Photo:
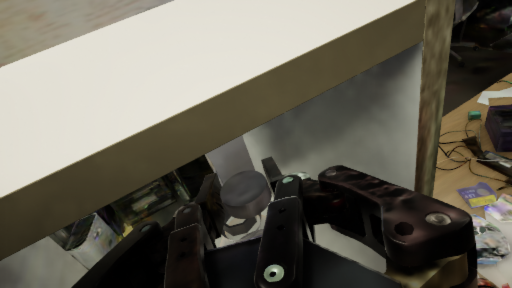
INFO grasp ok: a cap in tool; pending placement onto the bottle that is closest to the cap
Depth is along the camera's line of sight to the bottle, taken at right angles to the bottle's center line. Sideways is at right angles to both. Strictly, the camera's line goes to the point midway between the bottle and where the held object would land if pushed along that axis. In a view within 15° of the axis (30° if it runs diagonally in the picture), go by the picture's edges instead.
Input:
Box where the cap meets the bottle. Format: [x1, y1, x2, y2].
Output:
[190, 160, 300, 270]
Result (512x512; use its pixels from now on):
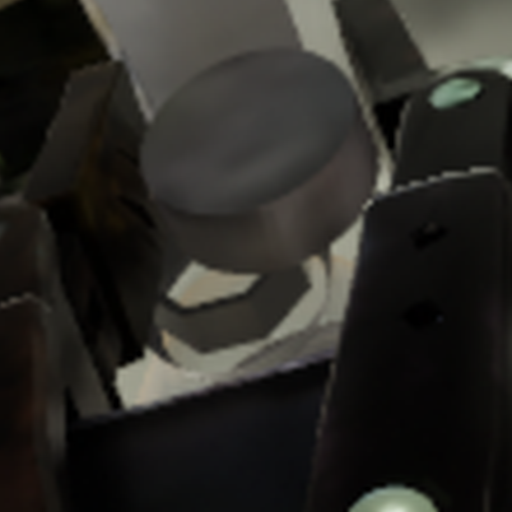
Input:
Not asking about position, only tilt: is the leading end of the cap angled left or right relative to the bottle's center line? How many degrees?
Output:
Right, 1°
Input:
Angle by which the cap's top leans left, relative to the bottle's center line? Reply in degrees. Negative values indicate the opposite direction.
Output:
1
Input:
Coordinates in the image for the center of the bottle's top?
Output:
(213, 242)
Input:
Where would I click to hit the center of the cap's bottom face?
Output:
(273, 185)
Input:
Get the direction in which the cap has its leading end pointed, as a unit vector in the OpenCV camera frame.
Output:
[0.29, 0.78, 0.56]
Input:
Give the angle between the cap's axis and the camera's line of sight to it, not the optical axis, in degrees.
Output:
46°
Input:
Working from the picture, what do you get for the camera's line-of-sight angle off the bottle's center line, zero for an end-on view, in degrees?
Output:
45°
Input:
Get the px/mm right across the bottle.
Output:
7.9
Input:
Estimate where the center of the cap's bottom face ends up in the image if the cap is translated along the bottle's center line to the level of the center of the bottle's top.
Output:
(287, 217)
